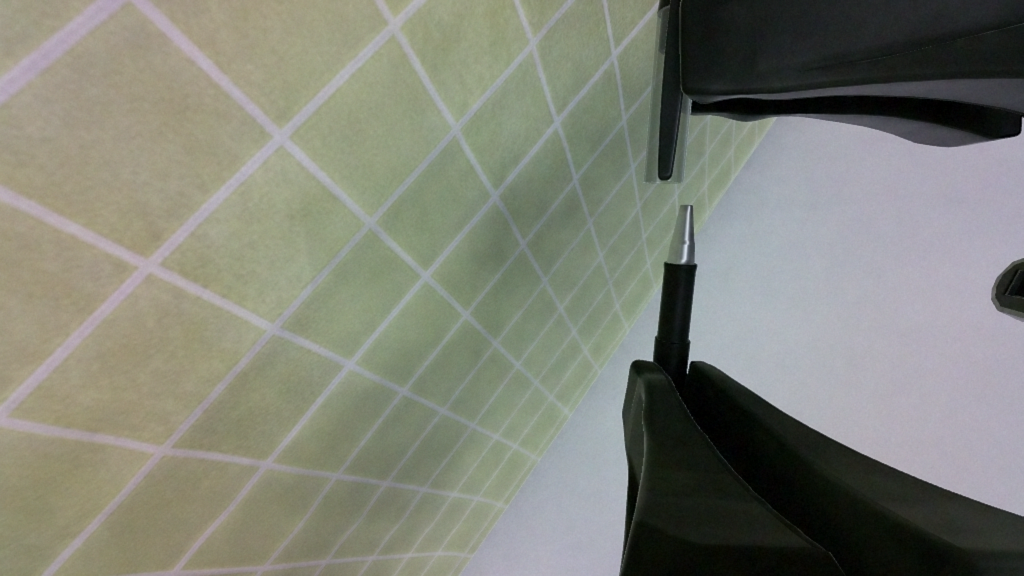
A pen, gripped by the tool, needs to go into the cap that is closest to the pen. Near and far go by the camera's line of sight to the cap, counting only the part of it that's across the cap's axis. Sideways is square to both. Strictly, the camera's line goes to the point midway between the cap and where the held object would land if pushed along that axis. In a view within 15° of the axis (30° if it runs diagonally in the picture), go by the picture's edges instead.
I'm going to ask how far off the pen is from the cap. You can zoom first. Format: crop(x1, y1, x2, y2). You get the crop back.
crop(600, 150, 790, 340)
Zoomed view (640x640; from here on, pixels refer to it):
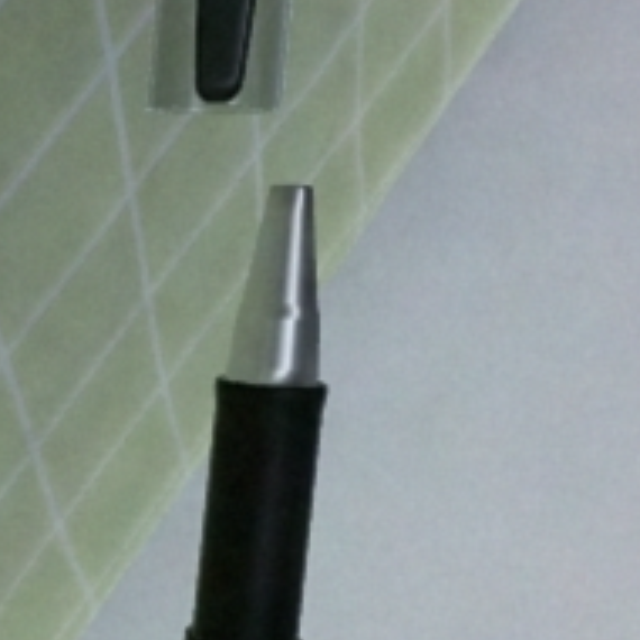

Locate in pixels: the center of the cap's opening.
x=212, y=110

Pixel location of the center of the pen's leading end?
x=291, y=184

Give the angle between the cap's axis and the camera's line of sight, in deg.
87

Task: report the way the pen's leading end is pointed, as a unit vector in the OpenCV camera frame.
[0.03, -0.98, -0.18]

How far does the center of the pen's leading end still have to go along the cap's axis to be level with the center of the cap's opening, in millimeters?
5.3 mm

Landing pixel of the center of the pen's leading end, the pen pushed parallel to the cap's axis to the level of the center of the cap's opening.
x=298, y=114

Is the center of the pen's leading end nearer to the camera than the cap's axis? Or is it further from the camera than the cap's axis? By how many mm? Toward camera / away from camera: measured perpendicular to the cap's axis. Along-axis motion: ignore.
Hard to tell from this view: somewhere between 5.0 mm nearer and 11.0 mm further. A closer look or another angle would help.

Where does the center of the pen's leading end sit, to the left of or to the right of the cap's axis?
Right

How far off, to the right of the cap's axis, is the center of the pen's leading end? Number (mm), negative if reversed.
6.2
